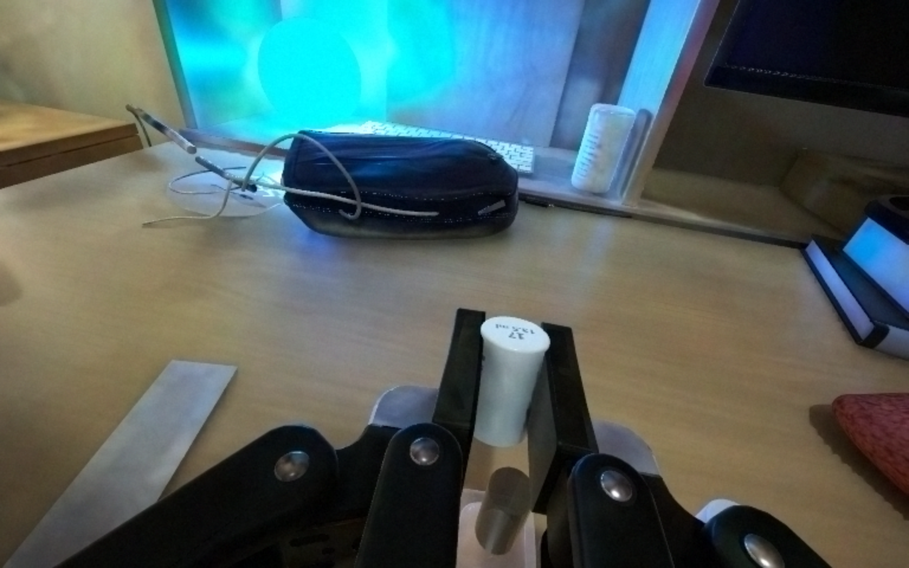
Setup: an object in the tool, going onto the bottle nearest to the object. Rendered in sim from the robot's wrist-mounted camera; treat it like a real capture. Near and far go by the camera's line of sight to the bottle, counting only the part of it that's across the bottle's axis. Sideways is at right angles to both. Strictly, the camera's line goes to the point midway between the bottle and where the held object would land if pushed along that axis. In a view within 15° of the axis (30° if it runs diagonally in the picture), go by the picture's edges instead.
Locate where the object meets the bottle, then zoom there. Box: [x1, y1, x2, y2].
[340, 250, 630, 540]
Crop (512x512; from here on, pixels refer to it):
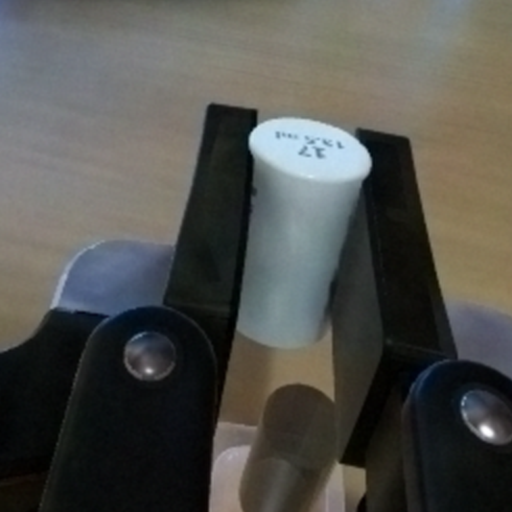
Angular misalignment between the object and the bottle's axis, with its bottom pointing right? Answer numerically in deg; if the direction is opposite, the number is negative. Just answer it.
4
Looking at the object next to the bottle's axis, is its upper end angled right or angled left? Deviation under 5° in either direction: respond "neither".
neither
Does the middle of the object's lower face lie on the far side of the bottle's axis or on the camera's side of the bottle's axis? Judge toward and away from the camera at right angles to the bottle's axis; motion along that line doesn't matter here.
Far side
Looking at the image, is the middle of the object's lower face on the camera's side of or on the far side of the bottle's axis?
Far side
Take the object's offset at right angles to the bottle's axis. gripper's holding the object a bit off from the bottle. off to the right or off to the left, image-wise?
to the left
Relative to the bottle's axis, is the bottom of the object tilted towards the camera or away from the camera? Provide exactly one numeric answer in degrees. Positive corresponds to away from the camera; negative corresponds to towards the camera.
-12
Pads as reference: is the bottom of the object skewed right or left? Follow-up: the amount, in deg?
0°
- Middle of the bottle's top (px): (304, 423)
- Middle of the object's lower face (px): (275, 305)
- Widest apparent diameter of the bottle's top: 92 px
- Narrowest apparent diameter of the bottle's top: 76 px
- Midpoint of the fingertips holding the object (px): (295, 169)
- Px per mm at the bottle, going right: 6.8
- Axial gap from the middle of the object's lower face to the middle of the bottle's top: 18.0 mm
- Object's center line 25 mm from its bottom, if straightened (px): (309, 185)
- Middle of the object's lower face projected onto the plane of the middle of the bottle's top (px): (255, 372)
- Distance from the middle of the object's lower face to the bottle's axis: 10.6 mm
